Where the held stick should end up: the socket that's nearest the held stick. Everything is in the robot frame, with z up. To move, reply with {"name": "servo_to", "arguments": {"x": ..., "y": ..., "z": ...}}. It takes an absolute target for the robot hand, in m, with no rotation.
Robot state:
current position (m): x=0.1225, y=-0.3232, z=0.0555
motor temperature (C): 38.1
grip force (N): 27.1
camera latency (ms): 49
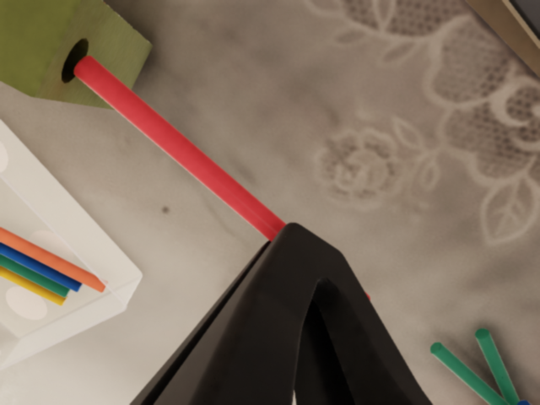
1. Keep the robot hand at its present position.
{"name": "servo_to", "arguments": {"x": 0.1225, "y": -0.3232, "z": 0.0555}}

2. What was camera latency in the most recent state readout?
49 ms
